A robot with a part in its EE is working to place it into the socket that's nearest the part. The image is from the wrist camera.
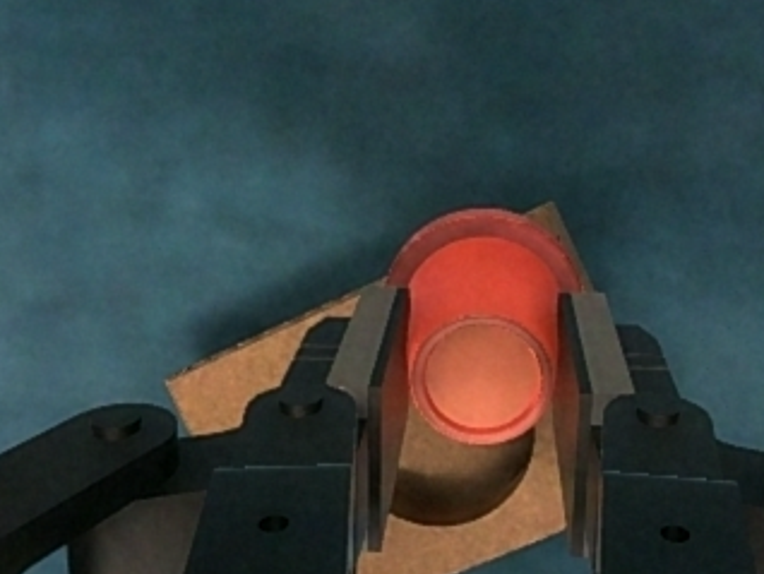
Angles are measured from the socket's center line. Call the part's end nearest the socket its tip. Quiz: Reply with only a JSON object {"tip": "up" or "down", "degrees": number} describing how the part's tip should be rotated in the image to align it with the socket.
{"tip": "down", "degrees": 10.7}
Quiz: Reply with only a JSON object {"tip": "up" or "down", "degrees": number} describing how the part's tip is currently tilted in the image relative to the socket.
{"tip": "up", "degrees": 10.7}
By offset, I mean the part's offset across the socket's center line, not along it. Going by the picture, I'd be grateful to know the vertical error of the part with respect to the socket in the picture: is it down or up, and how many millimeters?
Up, 23.8 mm
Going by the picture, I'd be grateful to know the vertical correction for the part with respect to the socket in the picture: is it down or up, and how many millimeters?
Down, 23.8 mm
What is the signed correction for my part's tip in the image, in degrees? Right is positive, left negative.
8.1°
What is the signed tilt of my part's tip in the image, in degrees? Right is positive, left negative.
-8.1°
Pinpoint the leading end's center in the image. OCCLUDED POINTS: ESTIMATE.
(483, 302)
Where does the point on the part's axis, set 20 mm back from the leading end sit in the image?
(482, 350)
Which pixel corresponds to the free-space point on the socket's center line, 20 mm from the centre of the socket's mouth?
(409, 465)
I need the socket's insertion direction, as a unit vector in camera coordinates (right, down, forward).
[0.12, -0.07, 0.99]
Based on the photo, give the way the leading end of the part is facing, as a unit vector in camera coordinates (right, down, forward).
[-0.02, -0.25, 0.97]
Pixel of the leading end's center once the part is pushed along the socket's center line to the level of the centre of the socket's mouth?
(489, 296)
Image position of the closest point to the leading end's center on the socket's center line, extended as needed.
(427, 439)
